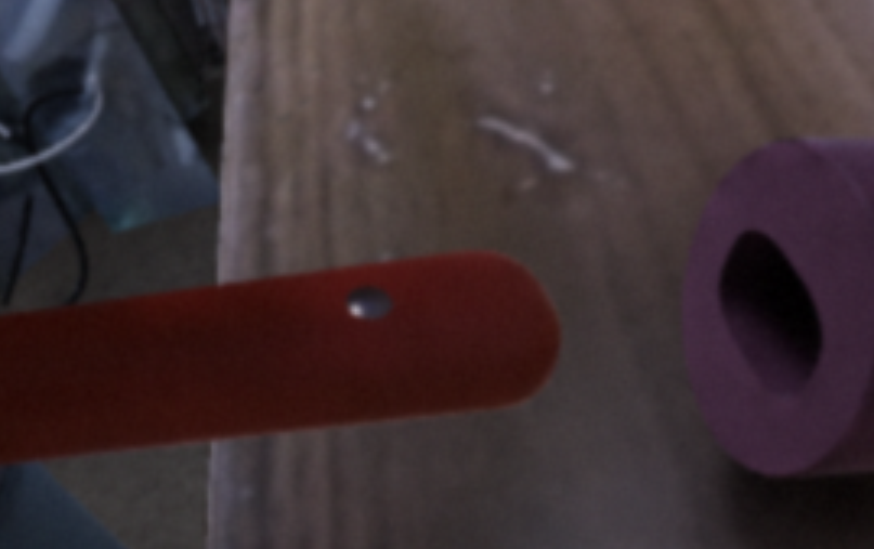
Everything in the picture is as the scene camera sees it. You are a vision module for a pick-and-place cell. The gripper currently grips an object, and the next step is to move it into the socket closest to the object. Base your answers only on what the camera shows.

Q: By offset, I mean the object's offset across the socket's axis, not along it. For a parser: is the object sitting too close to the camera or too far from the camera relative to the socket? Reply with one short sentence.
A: It is too far from the camera.
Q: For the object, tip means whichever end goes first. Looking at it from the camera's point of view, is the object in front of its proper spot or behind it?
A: behind
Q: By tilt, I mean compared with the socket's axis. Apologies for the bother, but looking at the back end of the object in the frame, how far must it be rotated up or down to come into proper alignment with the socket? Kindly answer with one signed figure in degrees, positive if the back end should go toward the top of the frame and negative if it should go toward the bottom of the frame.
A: +4°
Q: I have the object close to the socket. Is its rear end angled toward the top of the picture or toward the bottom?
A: Bottom
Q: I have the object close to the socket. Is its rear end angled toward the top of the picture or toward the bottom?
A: Bottom
